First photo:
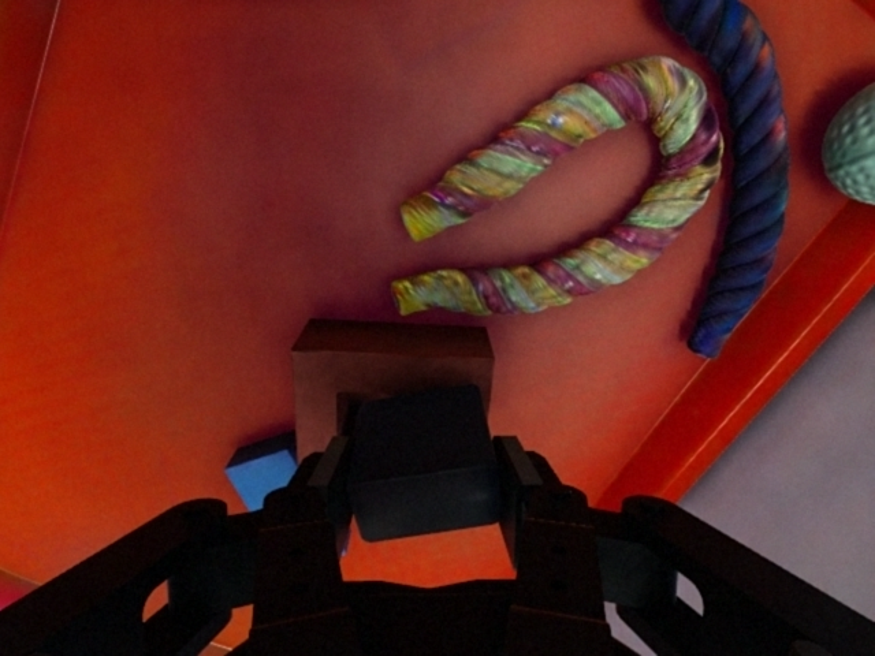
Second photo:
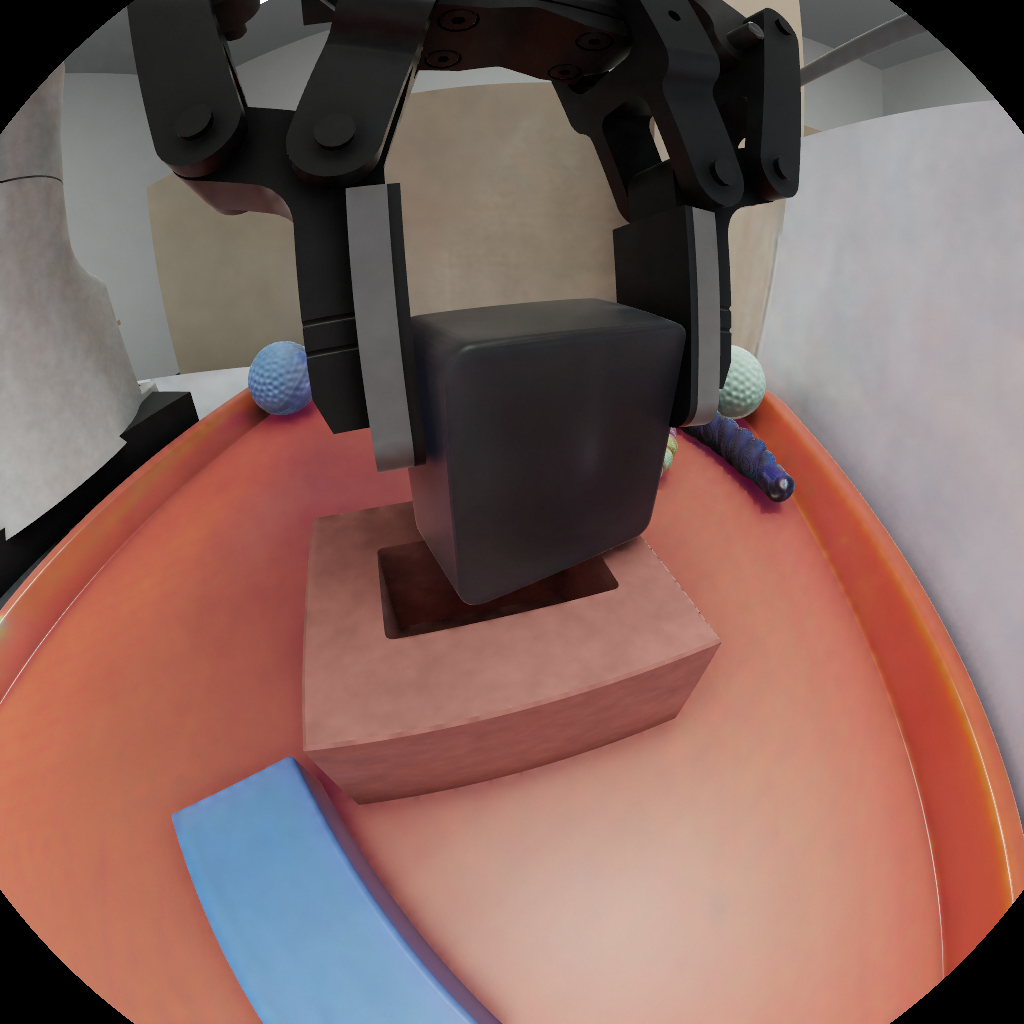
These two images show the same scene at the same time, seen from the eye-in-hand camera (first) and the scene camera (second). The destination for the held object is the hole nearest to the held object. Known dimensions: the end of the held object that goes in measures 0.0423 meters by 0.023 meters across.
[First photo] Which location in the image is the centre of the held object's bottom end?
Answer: (424, 418)
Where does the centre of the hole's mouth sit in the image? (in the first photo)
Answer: (396, 423)
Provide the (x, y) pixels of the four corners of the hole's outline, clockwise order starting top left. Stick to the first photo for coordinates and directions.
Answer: (335, 391), (458, 397), (453, 452), (337, 448)
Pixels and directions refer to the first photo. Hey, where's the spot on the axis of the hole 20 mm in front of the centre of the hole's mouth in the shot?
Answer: (392, 457)
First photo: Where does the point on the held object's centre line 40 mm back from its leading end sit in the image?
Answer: (425, 498)
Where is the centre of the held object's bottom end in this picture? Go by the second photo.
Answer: (535, 535)
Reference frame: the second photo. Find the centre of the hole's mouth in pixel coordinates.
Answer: (492, 569)
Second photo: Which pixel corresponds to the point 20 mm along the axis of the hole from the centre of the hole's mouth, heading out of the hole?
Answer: (489, 480)
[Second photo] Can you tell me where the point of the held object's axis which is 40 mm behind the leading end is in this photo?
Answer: (548, 333)
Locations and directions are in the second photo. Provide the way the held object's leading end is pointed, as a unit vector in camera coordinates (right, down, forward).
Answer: [-0.02, 0.79, 0.61]
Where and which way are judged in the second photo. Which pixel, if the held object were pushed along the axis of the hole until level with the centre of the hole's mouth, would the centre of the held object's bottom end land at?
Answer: (535, 544)
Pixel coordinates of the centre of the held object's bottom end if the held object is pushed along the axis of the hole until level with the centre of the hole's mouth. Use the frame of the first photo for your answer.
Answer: (424, 414)
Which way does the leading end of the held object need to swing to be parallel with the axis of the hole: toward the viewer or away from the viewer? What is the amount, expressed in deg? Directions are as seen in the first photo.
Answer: away, 1°
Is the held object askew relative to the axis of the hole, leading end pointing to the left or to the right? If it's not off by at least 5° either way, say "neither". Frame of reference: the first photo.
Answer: neither
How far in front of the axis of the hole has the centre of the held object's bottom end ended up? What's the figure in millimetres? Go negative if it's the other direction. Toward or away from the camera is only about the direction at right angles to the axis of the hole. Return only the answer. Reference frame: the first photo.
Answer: 4.5
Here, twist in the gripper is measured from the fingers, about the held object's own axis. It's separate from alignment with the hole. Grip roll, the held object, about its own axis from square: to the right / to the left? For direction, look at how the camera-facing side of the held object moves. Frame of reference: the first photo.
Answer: left
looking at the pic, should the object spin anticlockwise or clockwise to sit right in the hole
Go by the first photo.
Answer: clockwise
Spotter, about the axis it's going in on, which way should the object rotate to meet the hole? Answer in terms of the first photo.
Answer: Clockwise
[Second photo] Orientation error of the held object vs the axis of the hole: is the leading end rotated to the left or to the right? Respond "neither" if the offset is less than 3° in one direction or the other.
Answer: neither
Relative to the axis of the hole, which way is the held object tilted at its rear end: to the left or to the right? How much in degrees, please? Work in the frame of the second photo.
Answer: right, 1°
